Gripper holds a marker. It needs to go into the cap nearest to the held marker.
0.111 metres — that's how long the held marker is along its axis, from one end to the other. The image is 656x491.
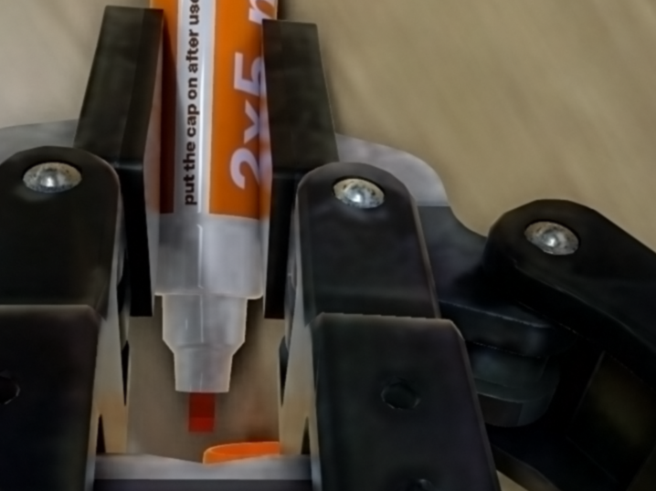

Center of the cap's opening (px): (258, 448)
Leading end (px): (200, 432)
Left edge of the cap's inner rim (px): (211, 450)
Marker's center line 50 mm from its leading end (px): (212, 73)
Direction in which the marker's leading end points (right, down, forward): [-0.04, 1.00, 0.02]
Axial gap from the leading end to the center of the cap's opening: 2.3 mm
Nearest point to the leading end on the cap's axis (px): (257, 432)
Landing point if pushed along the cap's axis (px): (201, 449)
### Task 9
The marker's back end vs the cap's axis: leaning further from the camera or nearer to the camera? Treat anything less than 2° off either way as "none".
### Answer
none
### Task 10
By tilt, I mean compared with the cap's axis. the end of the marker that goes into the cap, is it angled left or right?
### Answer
left
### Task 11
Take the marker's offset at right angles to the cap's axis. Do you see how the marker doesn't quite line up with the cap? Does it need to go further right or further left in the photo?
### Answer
It needs to go further right.
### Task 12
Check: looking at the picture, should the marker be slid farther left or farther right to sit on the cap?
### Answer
Farther right
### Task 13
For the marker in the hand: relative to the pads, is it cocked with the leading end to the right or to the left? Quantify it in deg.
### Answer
Left, 1°
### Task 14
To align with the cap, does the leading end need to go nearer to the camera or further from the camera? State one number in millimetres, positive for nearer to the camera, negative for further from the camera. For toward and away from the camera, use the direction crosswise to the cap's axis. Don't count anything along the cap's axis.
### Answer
1.5
